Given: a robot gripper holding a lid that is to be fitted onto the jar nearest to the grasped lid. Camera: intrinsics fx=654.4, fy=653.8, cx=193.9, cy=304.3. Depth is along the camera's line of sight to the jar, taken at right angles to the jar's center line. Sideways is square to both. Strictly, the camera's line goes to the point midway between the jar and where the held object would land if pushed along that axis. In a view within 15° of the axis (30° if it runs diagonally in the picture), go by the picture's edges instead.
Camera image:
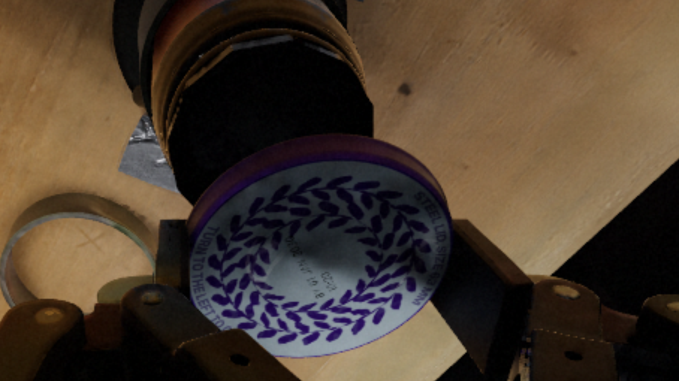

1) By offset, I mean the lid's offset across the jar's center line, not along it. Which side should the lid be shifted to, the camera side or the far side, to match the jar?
The camera side, 11.9 mm.

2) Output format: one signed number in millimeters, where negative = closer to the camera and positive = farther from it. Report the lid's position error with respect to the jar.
11.9

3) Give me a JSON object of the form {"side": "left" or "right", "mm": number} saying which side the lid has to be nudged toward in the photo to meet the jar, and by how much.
{"side": "left", "mm": 1.5}

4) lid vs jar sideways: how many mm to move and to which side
1.5 mm, left

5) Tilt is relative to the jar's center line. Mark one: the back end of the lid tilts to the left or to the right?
left

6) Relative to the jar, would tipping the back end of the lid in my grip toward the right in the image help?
Yes

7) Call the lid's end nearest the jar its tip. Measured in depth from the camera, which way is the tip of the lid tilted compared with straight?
Toward the camera
